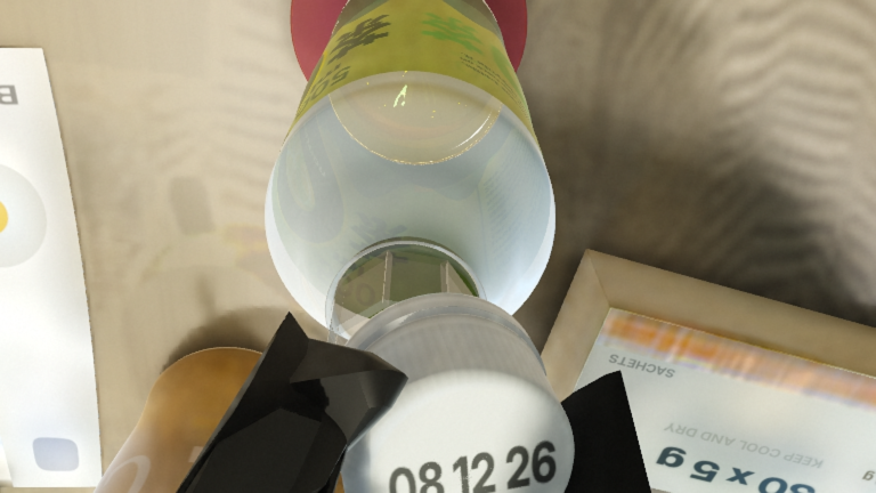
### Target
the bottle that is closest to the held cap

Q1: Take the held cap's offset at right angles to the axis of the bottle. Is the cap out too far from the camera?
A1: No

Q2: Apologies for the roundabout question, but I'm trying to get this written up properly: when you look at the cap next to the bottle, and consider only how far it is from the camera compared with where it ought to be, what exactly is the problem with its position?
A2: It's too close to the camera

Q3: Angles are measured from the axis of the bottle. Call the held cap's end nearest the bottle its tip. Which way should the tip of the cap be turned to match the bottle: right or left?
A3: Right

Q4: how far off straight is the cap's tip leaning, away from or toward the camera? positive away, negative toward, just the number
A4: +3°

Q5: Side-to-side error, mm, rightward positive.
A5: 5.0 mm

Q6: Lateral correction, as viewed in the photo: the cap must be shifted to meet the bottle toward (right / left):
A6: Left
